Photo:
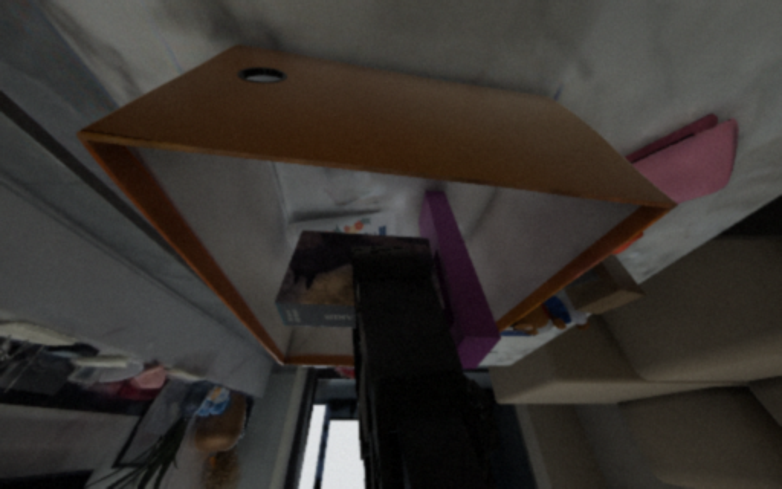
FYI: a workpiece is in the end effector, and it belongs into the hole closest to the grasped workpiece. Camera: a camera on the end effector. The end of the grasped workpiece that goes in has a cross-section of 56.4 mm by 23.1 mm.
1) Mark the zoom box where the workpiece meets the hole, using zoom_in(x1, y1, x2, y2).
zoom_in(240, 130, 530, 420)
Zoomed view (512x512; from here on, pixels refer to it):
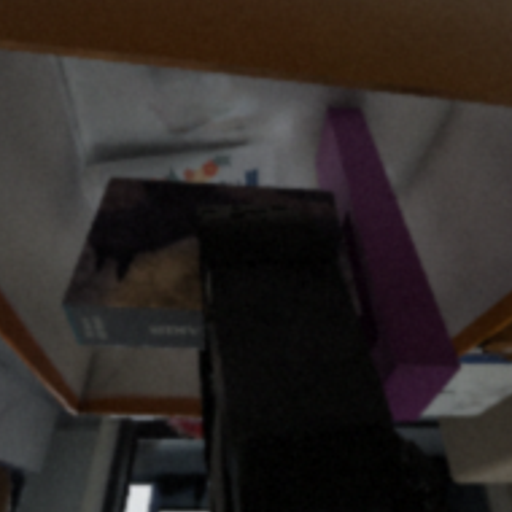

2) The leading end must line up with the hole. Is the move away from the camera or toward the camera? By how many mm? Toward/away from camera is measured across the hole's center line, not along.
Hard to tell from this view: probably between 3.0 mm toward and 11.0 mm away. A closer look or another angle would help.

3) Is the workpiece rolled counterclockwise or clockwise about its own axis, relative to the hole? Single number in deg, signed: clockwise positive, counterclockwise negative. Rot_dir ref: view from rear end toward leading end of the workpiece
+2

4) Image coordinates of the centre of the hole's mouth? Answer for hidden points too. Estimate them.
(352,284)

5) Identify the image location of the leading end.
(338,263)

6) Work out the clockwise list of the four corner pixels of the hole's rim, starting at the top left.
(347,208), (379,337), (358,376), (334,249)

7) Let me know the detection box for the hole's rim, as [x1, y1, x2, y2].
[334, 208, 379, 376]

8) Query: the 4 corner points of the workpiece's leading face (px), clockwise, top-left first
(333,189), (363,314), (344,352), (322,229)

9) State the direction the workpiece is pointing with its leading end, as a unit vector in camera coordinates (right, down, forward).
[0.99, 0.06, 0.10]

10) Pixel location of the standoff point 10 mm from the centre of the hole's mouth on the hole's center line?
(326,282)

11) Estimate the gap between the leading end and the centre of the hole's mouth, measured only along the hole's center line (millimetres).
6.4 mm

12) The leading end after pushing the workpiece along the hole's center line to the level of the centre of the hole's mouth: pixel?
(355,264)

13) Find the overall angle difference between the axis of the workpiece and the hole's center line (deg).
1°
